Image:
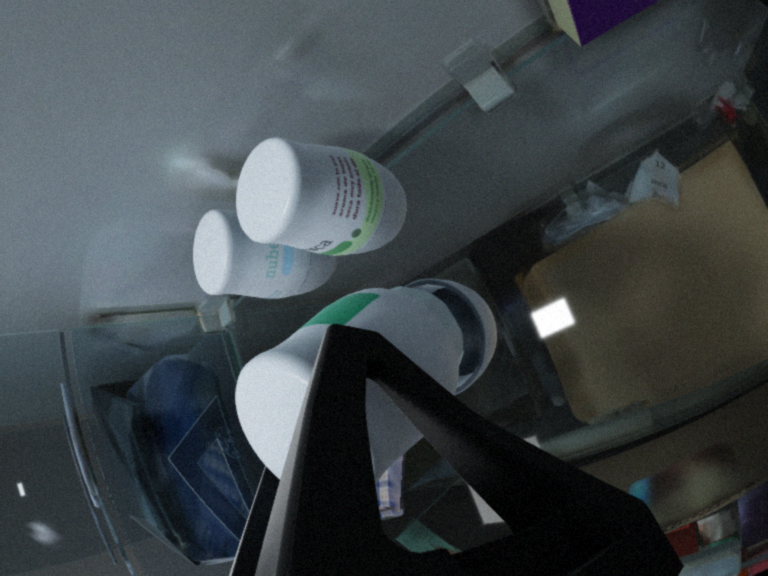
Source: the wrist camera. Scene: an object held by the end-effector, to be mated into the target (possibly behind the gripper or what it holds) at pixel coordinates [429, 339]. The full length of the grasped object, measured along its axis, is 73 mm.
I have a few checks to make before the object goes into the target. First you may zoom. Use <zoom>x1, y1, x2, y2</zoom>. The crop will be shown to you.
<zoom>300, 230, 540, 470</zoom>
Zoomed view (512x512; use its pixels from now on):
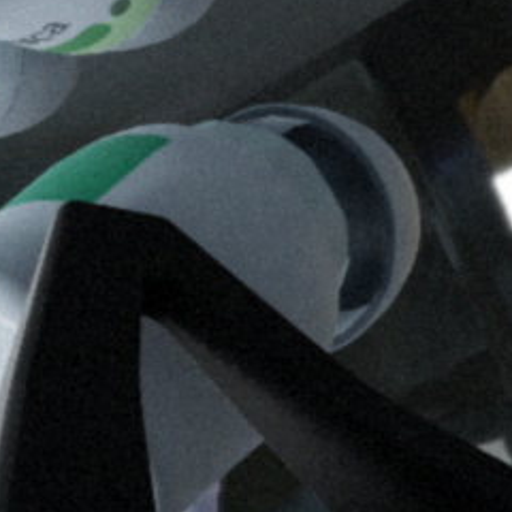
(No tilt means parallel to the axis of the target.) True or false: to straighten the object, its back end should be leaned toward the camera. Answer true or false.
false
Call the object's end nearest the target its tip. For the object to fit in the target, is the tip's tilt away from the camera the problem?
Yes
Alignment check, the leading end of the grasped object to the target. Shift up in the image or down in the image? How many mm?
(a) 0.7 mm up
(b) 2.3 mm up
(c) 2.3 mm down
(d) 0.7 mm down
c
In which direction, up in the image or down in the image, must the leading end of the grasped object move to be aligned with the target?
Down
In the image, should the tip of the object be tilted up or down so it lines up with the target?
down
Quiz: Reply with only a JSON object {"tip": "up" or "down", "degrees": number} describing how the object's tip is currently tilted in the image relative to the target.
{"tip": "up", "degrees": 13}
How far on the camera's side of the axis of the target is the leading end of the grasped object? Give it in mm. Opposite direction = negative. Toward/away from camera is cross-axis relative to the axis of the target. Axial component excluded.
-1.4
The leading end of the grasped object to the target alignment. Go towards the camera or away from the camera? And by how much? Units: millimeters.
Towards, 1.4 mm
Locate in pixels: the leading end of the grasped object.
(233, 235)
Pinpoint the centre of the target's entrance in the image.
(277, 234)
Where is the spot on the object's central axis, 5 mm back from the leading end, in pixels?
(223, 245)
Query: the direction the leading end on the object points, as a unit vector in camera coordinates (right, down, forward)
[0.46, -0.23, 0.86]
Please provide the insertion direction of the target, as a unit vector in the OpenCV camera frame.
[0.60, -0.04, 0.80]
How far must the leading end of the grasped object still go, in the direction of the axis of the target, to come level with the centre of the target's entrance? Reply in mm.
13.0 mm
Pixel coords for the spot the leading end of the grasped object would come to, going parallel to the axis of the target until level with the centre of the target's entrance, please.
(268, 225)
